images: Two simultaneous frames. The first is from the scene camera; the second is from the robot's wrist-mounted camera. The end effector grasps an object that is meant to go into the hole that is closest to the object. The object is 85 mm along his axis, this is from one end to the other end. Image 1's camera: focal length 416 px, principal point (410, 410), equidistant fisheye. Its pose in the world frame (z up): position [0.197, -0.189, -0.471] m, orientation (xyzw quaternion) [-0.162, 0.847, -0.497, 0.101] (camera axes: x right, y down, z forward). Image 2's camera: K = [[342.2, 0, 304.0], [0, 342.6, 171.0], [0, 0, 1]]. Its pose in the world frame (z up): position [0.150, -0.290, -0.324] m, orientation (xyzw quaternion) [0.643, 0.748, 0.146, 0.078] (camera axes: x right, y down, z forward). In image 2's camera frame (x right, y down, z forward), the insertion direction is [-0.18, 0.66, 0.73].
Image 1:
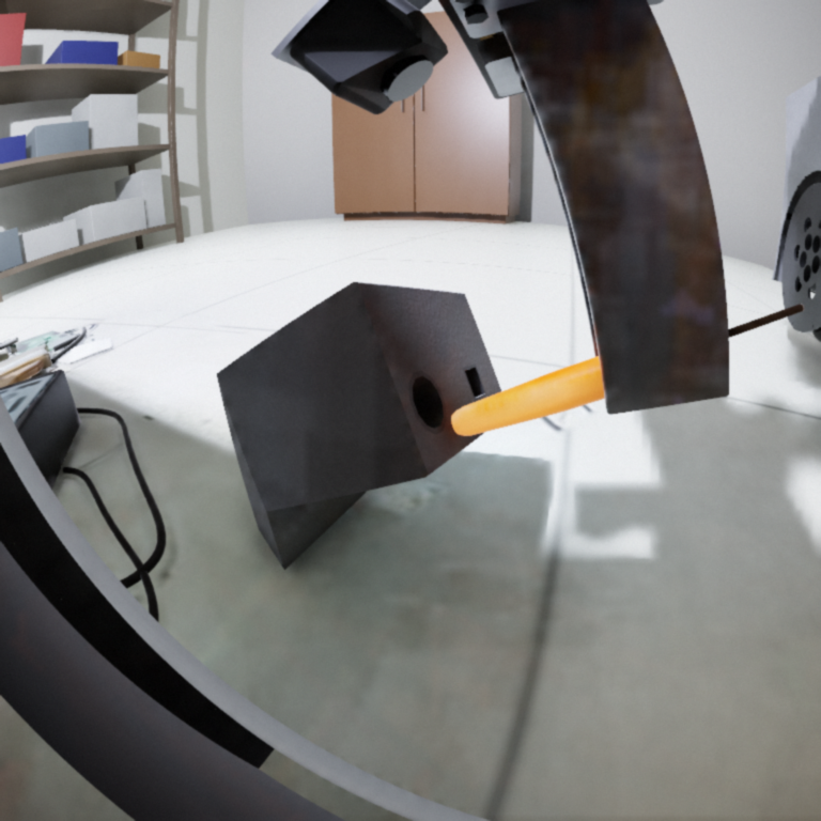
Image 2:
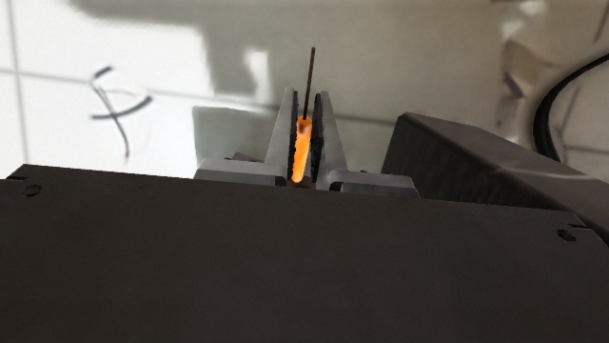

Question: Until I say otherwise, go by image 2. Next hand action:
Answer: Tilt the object's rear end 4° to the right, pivoting on its leading end. Shift the object 5.3 mm to the right and 7.8 mm nearer to the camera. Then slide it straight in.
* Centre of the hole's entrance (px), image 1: (428, 402)
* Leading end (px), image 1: (456, 424)
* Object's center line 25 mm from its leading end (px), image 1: (558, 391)
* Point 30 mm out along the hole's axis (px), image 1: (556, 356)
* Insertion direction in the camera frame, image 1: [-0.80, 0.28, 0.53]
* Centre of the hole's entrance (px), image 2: (302, 192)
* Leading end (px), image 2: (296, 179)
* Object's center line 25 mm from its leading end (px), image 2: (300, 149)
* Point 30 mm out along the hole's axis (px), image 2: (311, 158)
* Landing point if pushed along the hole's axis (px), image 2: (296, 180)
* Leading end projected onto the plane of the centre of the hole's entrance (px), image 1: (451, 426)

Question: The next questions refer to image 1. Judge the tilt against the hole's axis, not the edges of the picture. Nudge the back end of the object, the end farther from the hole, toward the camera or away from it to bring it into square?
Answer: Toward the camera

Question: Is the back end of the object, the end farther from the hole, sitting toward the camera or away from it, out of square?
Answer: Away from it
